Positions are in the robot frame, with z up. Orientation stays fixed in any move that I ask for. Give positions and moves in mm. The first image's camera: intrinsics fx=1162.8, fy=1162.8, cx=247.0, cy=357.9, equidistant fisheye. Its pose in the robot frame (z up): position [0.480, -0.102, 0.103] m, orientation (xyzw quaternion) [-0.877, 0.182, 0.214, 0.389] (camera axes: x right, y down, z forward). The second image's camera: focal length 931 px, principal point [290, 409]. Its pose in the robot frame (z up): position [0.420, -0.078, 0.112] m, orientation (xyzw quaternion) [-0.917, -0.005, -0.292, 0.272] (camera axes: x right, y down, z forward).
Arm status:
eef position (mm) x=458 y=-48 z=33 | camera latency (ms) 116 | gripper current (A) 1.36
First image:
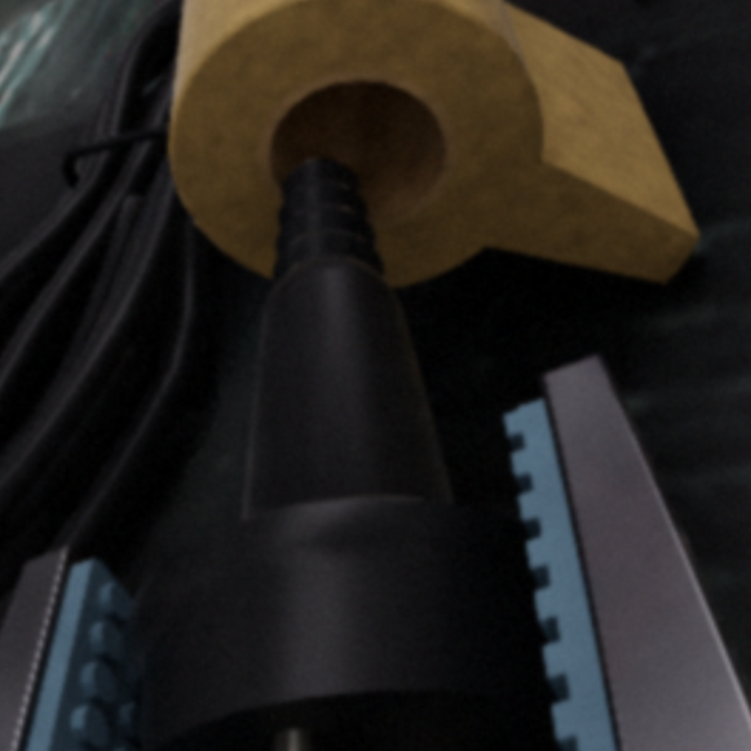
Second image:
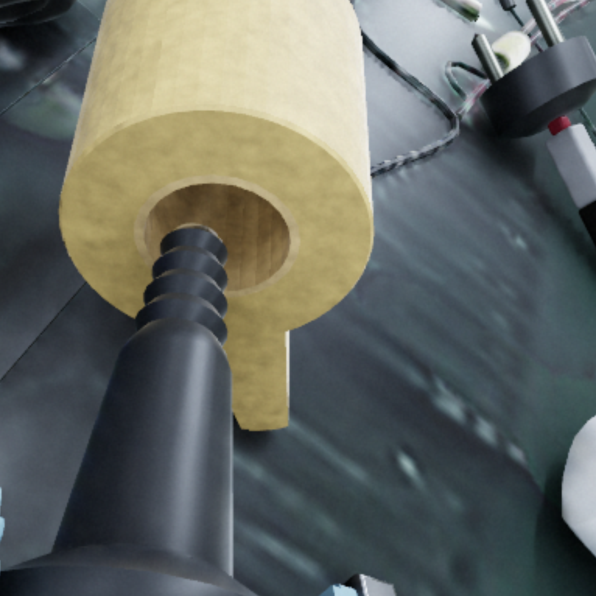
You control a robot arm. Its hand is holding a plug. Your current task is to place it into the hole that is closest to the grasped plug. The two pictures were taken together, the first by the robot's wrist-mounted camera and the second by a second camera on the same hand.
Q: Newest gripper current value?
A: 1.36 A
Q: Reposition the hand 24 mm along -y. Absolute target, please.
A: x=458 y=-72 z=33
